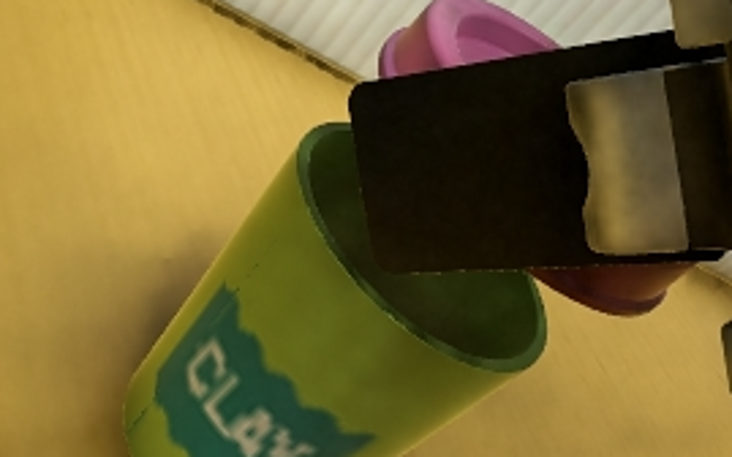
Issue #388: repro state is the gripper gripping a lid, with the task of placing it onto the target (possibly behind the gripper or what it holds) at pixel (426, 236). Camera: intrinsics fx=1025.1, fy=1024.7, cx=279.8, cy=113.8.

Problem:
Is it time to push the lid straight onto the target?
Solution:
Not yet. Move the lid 2.1 mm toward the top of the picture. Then slide it straight on.
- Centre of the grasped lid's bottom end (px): (521, 164)
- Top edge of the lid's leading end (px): (393, 36)
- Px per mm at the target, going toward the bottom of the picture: 7.2
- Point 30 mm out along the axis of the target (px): (574, 88)
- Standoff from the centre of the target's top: 17.5 mm
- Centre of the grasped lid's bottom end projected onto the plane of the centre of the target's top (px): (437, 246)
